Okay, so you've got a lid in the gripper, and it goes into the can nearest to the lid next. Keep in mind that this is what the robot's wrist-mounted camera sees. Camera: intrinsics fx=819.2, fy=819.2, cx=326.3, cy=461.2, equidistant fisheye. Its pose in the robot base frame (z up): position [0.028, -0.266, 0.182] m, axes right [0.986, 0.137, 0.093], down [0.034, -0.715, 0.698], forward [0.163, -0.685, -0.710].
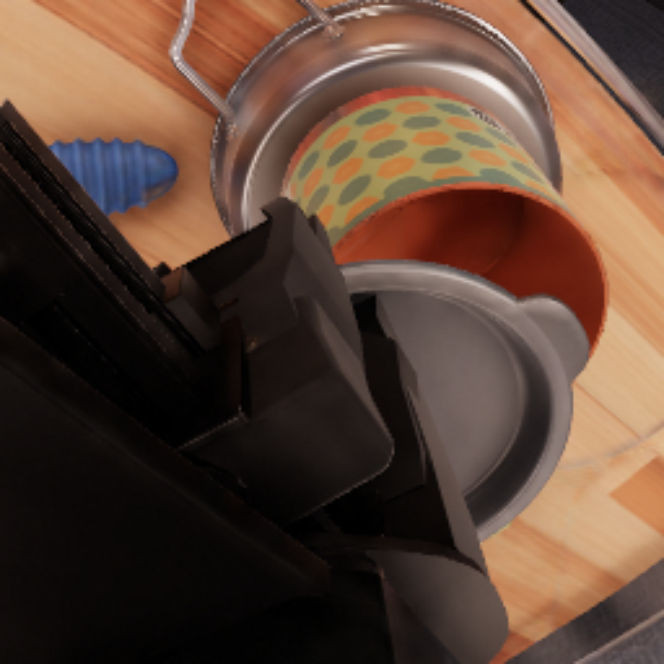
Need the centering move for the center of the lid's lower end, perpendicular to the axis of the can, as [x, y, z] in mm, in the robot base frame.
[22.6, -0.5, 0.0]
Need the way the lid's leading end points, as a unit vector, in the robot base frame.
[0.00, -0.02, -1.00]
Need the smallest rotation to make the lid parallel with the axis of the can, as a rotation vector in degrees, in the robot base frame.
[1, 0, 0]
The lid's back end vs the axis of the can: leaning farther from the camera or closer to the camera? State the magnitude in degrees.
Closer, 1 degree
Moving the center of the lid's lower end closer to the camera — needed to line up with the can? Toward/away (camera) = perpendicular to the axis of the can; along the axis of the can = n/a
No
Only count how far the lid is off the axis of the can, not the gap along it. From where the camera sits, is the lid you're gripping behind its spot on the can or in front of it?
In front
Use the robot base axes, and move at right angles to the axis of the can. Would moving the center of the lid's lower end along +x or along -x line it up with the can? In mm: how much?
+x, 23 mm
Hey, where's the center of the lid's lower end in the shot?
(367, 420)
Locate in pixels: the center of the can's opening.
(459, 327)
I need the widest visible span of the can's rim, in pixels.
306 px
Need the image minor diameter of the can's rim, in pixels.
244 px
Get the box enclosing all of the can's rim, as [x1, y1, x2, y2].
[305, 189, 604, 440]
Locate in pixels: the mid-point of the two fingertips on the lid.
(277, 305)
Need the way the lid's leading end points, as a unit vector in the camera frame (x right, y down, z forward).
[-0.10, -0.68, 0.72]
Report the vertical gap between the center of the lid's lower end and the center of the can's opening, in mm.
30 mm
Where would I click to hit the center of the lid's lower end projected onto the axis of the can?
(496, 429)
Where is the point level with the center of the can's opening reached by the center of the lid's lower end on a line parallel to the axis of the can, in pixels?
(346, 316)
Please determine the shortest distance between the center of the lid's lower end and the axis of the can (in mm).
23 mm
